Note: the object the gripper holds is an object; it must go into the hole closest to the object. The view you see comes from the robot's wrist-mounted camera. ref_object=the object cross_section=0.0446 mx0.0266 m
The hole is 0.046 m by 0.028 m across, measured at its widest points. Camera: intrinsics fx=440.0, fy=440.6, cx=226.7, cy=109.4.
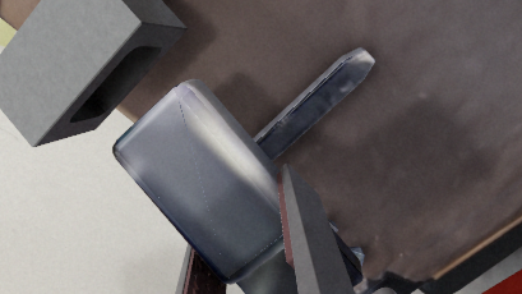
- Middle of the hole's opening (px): (116, 84)
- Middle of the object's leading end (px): (152, 110)
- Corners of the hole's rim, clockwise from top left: (134, 46), (165, 47), (102, 115), (65, 124)
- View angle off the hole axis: 72.0°
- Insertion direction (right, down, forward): [-0.67, -0.74, 0.11]
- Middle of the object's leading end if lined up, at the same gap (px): (146, 118)
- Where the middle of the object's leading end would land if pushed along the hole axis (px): (122, 76)
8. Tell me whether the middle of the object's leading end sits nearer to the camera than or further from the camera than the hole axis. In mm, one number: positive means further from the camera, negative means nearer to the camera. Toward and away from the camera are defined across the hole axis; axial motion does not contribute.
-4
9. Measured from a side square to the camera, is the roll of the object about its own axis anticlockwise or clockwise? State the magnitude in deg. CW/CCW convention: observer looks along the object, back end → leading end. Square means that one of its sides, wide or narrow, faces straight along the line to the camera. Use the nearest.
22.0° anticlockwise
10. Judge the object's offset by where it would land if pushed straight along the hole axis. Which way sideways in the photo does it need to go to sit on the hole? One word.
left
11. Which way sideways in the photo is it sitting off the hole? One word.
right
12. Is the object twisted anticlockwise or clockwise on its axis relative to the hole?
Clockwise
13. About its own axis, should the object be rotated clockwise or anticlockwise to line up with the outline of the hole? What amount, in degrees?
2.7° anticlockwise
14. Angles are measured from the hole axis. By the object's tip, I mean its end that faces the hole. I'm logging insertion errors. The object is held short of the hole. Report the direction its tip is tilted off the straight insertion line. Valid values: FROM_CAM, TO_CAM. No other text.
TO_CAM
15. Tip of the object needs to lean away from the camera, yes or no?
Yes
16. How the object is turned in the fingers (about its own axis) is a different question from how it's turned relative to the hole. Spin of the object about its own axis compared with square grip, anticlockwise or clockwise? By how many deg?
0.7° clockwise
